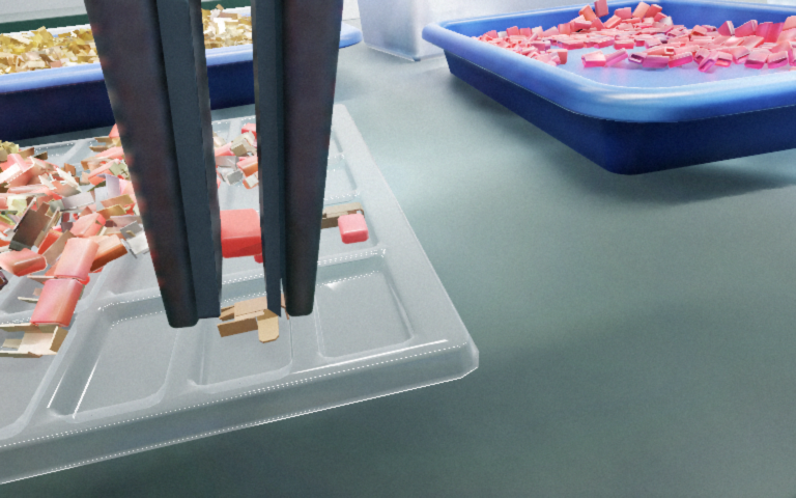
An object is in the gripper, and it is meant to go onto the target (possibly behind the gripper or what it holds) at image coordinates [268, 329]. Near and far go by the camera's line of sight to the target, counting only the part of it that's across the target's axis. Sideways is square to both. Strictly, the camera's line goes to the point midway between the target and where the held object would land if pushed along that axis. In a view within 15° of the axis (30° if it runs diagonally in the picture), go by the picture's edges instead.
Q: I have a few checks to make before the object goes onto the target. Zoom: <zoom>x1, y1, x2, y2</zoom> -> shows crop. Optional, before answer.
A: <zoom>110, 160, 360, 410</zoom>
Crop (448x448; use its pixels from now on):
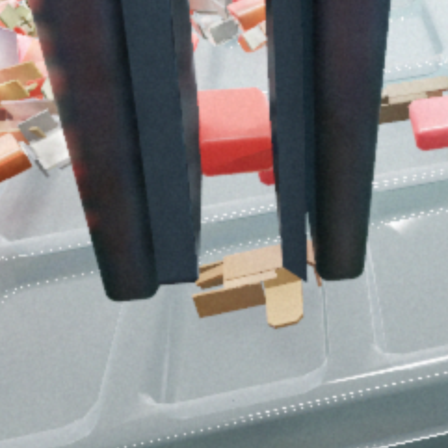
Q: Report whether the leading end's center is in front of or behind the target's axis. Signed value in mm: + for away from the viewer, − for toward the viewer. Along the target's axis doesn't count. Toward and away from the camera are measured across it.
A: -5.8
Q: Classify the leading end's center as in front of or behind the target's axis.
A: In front
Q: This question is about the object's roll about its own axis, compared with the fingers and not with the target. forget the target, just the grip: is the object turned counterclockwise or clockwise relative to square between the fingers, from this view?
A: counterclockwise
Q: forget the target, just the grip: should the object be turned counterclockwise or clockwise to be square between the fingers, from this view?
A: clockwise
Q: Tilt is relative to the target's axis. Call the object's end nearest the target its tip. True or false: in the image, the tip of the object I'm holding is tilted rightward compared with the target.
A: False
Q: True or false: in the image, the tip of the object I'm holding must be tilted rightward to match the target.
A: True
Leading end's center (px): x=234, y=150
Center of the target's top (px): x=283, y=303
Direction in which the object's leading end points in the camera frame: [-0.10, 0.86, 0.49]
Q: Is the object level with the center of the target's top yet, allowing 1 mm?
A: No
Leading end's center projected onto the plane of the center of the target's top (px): x=286, y=333
